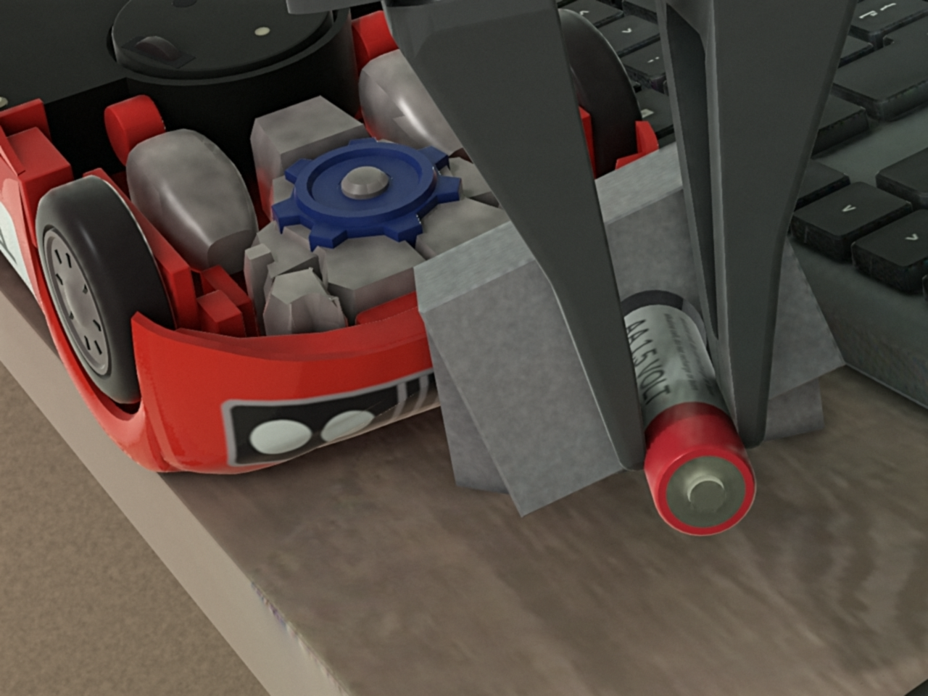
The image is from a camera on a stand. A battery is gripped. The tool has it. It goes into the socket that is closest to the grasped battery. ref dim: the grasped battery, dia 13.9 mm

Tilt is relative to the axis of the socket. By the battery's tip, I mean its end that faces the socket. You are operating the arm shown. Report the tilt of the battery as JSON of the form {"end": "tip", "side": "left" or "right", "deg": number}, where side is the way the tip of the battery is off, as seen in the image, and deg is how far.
{"end": "tip", "side": "left", "deg": 2.2}

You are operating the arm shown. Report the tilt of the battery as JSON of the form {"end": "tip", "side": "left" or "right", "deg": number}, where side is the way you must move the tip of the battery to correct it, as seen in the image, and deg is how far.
{"end": "tip", "side": "right", "deg": 2.2}

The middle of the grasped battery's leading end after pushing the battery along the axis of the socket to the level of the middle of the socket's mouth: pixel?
[651, 340]

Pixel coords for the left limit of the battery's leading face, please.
[608, 347]

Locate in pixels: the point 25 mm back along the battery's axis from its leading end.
[679, 416]

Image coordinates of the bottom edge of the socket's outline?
[652, 393]

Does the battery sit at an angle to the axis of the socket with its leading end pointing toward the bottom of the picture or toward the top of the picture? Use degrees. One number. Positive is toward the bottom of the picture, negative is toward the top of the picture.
-10.6

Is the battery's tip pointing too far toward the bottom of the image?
No

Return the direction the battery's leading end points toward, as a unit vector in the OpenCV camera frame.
[-0.08, -0.40, 0.91]

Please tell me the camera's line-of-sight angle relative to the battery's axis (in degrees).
25.2 deg

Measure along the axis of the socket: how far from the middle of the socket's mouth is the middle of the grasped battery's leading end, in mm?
Can't tell exactly from nearly end-on: probably 0 to 25 mm. A look from the side would settle it.

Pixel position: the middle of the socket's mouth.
[653, 341]

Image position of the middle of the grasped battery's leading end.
[654, 345]
